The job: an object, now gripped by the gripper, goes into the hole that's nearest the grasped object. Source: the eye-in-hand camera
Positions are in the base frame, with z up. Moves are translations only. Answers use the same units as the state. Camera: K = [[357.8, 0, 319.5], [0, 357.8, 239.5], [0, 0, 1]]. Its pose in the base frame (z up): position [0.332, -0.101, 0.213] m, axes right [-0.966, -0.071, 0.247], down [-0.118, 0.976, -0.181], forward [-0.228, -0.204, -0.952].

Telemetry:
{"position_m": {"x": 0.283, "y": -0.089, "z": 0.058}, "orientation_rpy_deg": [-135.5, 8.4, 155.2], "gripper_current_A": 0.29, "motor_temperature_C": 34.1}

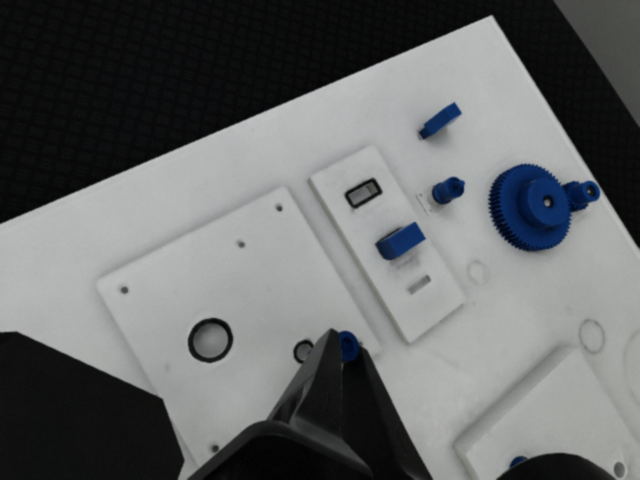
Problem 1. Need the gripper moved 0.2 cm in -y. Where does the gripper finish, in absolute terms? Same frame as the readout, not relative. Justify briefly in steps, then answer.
Now at {"x": 0.283, "y": -0.089, "z": 0.058}
Move by {"x": 0.000, "y": -0.002, "z": 0.000}
x: 0.283 + 0.000 = 0.283
y: -0.089 - 0.002 = -0.091
z: 0.058 + 0.000 = 0.058
Answer: {"x": 0.283, "y": -0.091, "z": 0.058}
